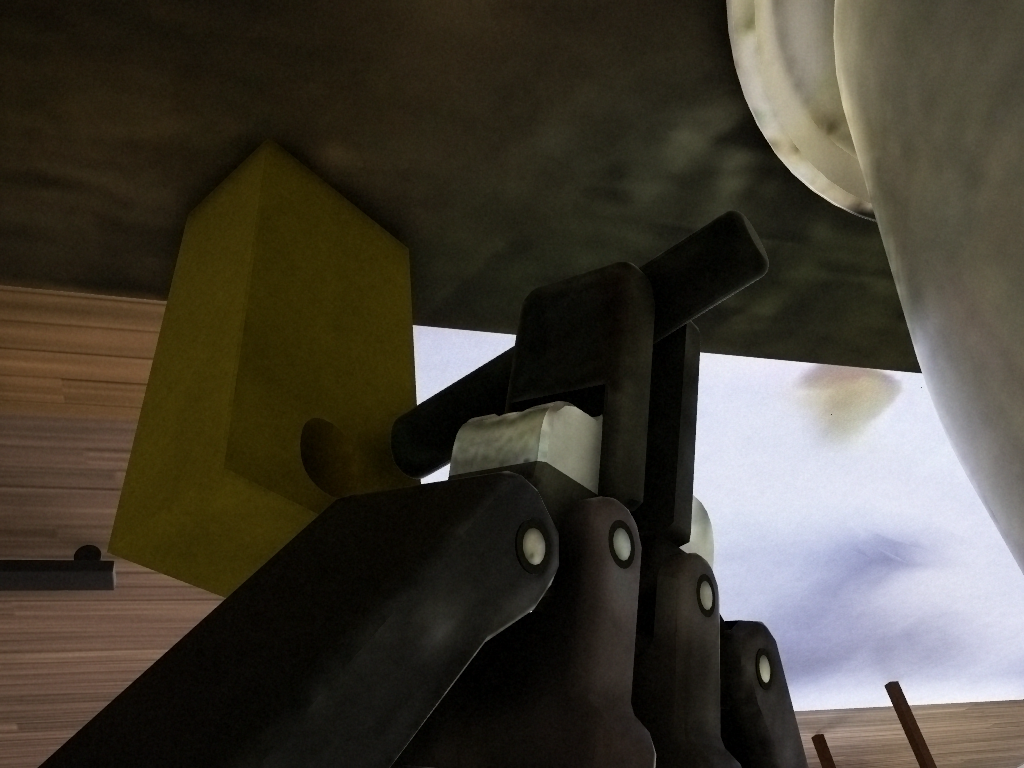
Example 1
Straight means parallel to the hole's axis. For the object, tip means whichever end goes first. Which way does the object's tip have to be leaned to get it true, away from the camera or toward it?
Toward
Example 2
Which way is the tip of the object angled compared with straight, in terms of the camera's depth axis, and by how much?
Away from the camera, 2°
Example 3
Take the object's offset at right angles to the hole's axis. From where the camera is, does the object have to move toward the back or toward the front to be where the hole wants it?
front
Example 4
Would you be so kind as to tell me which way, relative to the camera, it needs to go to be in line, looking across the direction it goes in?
Toward the camera
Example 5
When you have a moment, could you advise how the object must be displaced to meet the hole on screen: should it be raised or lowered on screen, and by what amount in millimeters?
Raised, 6.5 mm
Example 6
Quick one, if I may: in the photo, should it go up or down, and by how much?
Up, 6.5 mm
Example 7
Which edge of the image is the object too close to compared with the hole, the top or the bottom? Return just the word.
bottom
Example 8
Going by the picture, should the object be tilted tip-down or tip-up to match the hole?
tip-down
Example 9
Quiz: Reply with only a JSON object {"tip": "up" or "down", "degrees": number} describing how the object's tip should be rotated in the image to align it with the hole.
{"tip": "down", "degrees": 2}
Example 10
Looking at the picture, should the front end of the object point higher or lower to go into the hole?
lower
